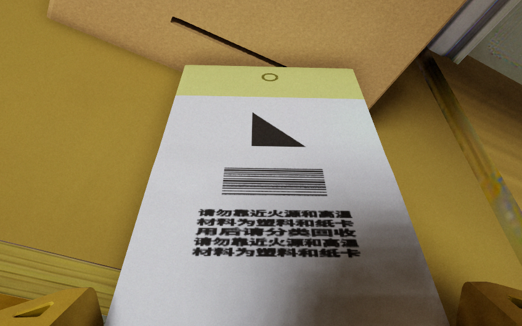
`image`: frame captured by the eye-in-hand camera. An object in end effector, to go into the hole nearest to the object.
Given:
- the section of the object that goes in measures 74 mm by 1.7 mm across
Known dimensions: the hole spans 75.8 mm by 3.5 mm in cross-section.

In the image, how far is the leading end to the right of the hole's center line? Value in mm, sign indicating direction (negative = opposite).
7.6
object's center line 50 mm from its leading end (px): (271, 136)
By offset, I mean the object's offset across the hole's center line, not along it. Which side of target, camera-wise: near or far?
Far.
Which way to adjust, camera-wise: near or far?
Near.
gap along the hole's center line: 6.4 mm
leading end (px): (269, 67)
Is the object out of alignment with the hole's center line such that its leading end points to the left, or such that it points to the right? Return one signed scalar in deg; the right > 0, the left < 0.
0
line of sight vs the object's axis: 28°
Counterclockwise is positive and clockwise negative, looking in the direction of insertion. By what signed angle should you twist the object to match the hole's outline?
-26°
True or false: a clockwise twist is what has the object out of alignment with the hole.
False
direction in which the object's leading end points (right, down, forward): [-0.01, -0.60, 0.80]
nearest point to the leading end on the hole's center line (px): (252, 62)
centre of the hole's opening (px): (252, 55)
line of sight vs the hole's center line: 32°
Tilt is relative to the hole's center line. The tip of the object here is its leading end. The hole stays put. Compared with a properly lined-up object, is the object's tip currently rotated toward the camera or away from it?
The tip is rotated 5° away from the camera.
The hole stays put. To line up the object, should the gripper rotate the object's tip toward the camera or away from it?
Rotate the tip 5° toward the camera.
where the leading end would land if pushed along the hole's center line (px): (269, 59)
